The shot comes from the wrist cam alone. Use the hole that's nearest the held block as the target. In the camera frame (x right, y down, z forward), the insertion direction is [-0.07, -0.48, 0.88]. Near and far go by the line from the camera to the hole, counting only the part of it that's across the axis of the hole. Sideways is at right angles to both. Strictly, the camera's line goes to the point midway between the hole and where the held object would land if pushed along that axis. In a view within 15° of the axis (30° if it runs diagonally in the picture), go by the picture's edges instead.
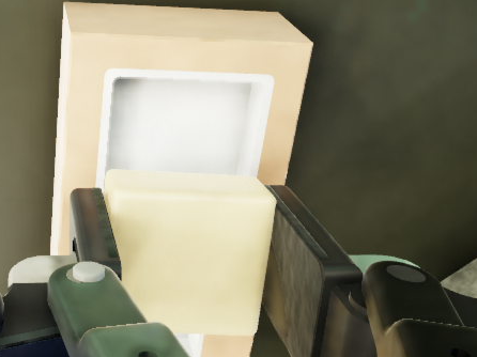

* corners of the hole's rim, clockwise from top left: x=113, y=76, x=265, y=82, x=242, y=210, x=101, y=207

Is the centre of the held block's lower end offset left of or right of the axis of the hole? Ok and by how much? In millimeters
8.7 mm left

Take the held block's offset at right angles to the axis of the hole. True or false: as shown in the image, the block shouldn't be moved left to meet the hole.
True
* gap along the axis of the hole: 16.8 mm
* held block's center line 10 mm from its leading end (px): x=182, y=255

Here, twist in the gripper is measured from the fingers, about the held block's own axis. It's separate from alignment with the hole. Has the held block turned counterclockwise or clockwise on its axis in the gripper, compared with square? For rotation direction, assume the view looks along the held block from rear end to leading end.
clockwise
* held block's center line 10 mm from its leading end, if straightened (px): x=182, y=262
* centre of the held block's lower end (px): x=174, y=238
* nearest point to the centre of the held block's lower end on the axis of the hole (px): x=195, y=178
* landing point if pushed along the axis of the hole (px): x=162, y=203
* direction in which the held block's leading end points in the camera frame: [-0.06, -0.34, 0.94]

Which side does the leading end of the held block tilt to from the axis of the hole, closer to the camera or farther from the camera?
farther

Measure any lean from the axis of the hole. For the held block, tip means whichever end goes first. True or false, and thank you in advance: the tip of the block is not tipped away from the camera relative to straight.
False

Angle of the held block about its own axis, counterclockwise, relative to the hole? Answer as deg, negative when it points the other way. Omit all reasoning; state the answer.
-1
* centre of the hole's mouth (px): x=181, y=146

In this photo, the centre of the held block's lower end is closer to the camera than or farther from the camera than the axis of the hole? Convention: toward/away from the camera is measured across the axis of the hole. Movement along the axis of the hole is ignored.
farther

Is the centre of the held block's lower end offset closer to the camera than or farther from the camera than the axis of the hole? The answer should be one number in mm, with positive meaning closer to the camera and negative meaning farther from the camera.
-11.6
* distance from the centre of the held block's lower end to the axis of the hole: 14.5 mm
